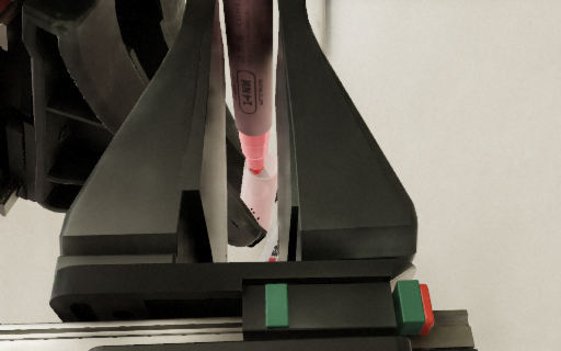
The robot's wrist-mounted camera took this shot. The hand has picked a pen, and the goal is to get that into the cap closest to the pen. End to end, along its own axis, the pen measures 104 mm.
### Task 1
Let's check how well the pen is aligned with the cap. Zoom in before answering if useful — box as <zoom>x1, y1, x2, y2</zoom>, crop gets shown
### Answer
<zoom>180, 110, 320, 250</zoom>
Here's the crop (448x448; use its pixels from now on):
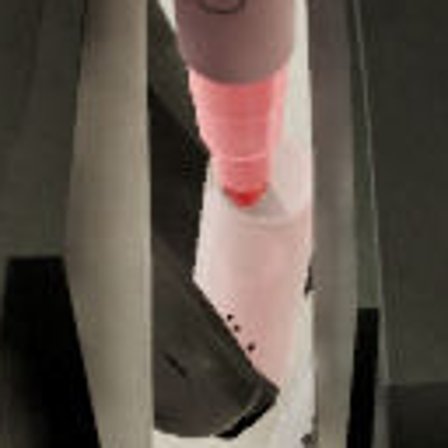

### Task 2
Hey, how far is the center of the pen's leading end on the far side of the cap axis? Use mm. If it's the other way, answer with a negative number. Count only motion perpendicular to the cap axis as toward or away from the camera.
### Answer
-7.5

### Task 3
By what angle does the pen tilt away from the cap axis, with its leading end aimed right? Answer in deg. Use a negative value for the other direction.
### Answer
6.2

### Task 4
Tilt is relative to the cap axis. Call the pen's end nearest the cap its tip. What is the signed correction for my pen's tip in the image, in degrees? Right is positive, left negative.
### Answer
-6.2°
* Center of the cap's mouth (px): [264, 177]
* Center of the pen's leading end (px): [244, 204]
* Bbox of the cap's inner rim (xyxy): [215, 137, 314, 217]
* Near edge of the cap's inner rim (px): [259, 217]
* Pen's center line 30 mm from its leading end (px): [234, 16]
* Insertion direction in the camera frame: [-0.11, 0.57, 0.82]
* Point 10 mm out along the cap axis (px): [273, 121]
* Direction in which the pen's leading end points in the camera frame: [0.00, 0.58, 0.82]
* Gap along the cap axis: 4.9 mm
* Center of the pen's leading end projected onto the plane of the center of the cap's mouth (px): [240, 230]
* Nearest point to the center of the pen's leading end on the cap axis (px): [268, 150]
